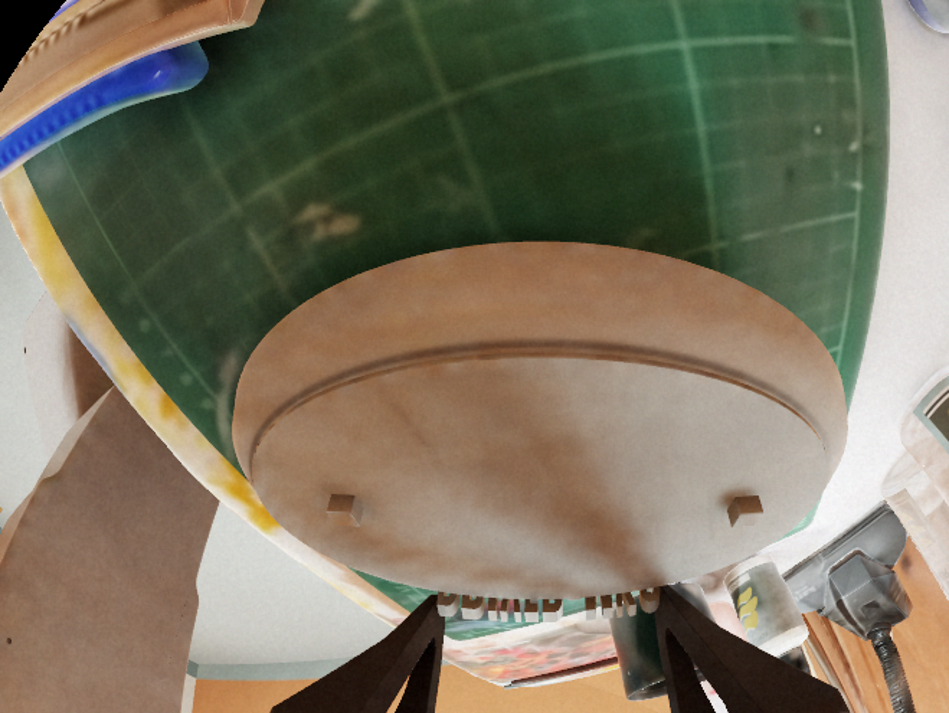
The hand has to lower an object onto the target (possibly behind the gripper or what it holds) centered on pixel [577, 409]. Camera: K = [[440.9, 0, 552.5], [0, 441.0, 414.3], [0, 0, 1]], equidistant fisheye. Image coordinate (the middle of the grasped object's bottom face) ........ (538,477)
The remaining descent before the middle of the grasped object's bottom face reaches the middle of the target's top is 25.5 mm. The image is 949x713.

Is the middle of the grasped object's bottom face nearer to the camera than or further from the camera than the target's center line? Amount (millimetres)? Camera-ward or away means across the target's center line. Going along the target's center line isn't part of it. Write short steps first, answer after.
Leading end at (538,477), target at (577,409)
Gap along the axis ≈ 25.5 mm
Pushed straight on, it lands at (524,408)
Its miss has a component of 15.1 px nearer to the camera
Scale that way ≈ 2.62 px/mm
Offset = 15.1 / 2.62 = 5.8 mm
=> 5.8 mm nearer

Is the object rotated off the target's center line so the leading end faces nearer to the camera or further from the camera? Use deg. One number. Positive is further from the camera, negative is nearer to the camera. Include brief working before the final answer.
If it were straight, the object would be seen about 51° from end-on
It's seen about 56° from end-on
Its back end leans 56 - 51 = 5° further from the camera, so its leading end points nearer to the camera
=> -5

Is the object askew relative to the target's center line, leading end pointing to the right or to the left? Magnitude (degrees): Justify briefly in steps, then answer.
Leading end at (538,477)
10 mm back along its center line: (538,514)
If it were straight, that would be at (545,511)
The difference has a component of 8.0 px to the left
At about 4.44 px/mm, that's 8.0 / 4.44 = 1.8 mm
Its back end leans asin(1.8 / 10) = 10° that way, so its leading end points to the right
=> 10° right
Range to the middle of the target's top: 12.7 cm
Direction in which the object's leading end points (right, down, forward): [-0.02, -0.75, 0.67]
